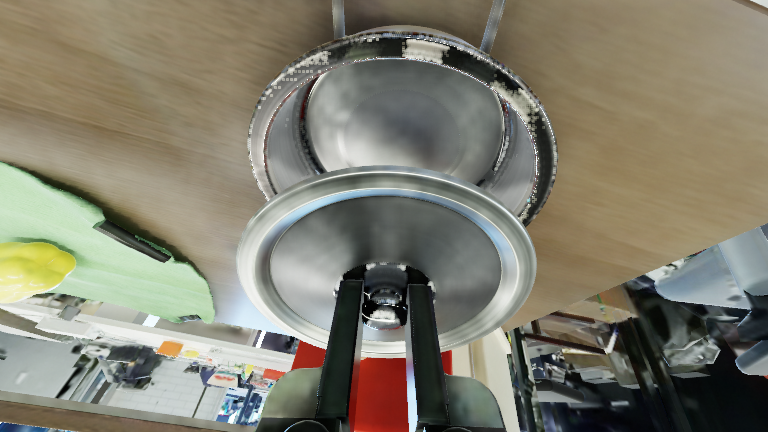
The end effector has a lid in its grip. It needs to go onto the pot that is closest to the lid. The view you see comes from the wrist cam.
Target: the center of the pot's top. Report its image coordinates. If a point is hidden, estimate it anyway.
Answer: [393, 198]
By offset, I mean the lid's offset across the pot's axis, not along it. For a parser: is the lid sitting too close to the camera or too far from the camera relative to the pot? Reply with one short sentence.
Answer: It is too far from the camera.
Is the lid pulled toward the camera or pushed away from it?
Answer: pushed
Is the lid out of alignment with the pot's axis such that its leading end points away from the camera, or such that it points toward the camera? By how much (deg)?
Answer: away, 12.3°
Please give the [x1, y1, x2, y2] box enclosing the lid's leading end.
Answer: [263, 186, 508, 343]
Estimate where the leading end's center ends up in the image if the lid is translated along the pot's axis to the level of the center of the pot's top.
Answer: [391, 233]
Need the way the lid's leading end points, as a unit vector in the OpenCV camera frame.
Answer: [0.02, -0.63, 0.78]
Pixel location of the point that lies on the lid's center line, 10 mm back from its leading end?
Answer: [384, 312]
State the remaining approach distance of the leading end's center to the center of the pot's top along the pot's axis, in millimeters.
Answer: 23.2 mm
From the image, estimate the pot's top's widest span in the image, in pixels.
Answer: 313 px
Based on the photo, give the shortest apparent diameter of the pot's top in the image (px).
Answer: 234 px
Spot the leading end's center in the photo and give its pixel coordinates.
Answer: [385, 286]
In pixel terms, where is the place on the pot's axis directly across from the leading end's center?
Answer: [386, 256]
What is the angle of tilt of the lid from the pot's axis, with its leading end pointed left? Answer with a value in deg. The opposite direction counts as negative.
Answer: 4.7
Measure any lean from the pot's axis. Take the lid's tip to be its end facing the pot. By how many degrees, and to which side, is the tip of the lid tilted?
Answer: 4.7° to the left
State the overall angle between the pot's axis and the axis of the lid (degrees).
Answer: 13.2°
